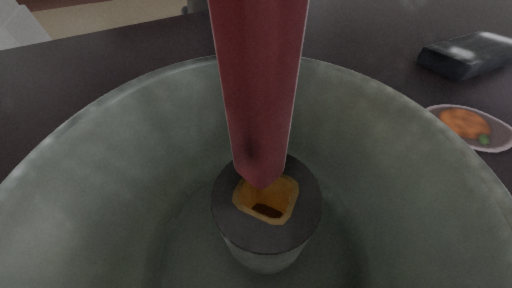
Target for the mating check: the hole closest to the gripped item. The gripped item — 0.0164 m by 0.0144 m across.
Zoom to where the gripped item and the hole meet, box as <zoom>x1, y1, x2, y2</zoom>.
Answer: <zoom>70, 0, 350, 280</zoom>
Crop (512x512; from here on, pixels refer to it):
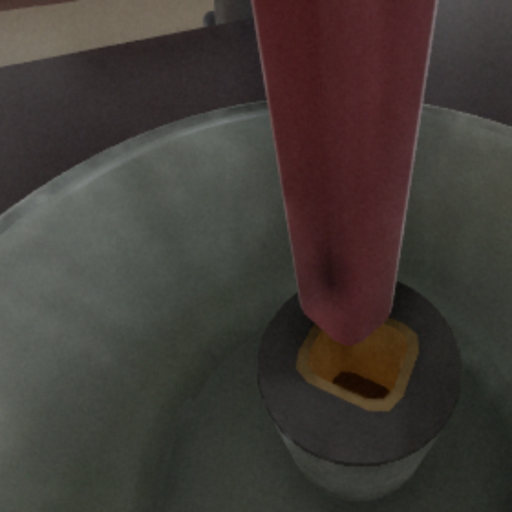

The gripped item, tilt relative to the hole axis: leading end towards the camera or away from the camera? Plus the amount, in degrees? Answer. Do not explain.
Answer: Towards, 3.3 deg

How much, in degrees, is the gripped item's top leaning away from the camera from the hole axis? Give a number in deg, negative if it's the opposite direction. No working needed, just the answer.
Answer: 3.3

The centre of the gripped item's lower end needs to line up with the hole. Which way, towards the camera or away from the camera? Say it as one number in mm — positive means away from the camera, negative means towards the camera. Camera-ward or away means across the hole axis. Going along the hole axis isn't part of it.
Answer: -5.1

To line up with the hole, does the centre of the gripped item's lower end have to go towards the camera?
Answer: Yes

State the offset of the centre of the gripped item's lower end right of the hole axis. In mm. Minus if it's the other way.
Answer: -2.7

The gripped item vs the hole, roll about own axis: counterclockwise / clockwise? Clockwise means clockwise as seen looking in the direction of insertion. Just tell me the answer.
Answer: Clockwise

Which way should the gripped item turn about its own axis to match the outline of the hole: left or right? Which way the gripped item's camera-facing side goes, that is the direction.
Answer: Right
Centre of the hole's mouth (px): (358, 351)
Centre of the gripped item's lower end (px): (345, 305)
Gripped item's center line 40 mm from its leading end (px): (343, 107)
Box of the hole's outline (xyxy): [308, 311, 407, 399]
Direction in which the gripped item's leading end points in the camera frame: [0.02, 0.69, 0.72]
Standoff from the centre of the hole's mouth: 9.9 mm
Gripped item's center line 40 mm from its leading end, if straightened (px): (340, 115)
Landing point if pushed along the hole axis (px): (346, 330)
